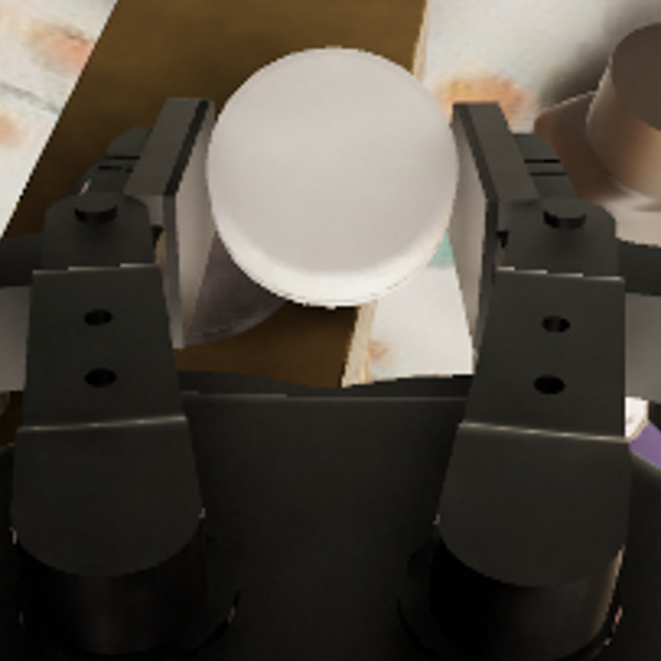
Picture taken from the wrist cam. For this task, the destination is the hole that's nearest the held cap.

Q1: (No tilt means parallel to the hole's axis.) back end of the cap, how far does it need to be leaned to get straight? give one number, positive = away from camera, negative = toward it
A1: +20°
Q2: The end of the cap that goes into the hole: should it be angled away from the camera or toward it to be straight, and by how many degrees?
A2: Toward the camera, 20°
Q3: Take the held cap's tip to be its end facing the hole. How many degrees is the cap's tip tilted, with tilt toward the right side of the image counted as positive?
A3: 2°
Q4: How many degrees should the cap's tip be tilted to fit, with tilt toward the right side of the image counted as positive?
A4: -2°
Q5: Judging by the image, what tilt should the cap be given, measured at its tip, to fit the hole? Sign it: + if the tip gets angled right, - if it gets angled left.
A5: -2°
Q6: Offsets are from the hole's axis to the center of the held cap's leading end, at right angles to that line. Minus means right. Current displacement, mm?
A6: -23.9 mm
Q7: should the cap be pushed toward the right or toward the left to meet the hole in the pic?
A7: toward the left
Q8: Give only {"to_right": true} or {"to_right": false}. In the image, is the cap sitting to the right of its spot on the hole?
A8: {"to_right": true}
